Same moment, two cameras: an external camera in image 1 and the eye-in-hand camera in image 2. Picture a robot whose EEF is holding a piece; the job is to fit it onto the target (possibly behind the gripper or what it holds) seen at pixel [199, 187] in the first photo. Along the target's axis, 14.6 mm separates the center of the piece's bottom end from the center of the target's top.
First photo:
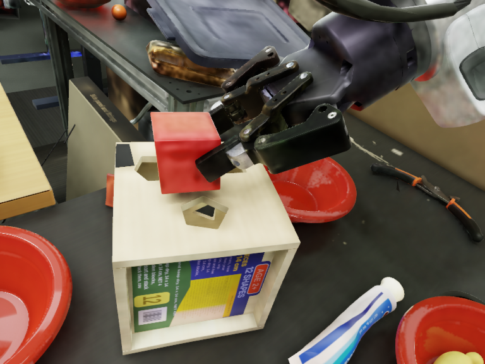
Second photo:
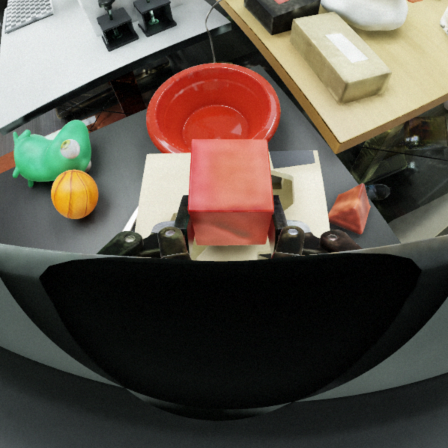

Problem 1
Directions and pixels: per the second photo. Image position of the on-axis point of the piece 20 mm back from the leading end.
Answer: (229, 200)
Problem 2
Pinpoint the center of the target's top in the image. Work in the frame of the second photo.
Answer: (231, 235)
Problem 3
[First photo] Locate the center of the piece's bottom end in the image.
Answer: (187, 174)
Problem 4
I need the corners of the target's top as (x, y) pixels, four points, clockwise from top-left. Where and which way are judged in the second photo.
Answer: (146, 153), (317, 148), (339, 328), (122, 327)
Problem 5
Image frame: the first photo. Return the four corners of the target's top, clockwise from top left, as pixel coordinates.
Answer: (114, 141), (252, 141), (302, 242), (111, 262)
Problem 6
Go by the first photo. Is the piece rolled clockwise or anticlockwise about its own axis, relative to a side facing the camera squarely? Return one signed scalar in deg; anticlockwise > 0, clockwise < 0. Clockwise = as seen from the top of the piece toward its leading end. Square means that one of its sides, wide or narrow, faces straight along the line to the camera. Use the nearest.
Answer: +11
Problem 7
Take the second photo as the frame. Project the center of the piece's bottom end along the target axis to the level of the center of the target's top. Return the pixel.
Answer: (231, 220)
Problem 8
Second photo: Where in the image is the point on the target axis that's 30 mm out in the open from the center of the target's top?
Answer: (229, 220)
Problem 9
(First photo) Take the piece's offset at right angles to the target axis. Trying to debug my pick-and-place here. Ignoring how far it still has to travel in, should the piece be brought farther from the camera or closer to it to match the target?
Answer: Farther
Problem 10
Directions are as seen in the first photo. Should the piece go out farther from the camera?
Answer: Yes
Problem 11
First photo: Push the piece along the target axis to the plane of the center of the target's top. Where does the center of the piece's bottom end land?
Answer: (186, 187)
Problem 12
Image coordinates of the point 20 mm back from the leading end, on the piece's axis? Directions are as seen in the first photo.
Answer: (188, 155)
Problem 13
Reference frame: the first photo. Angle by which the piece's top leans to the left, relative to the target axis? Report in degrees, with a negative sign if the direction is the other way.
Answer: +1
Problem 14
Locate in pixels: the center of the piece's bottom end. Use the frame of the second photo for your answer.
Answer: (230, 212)
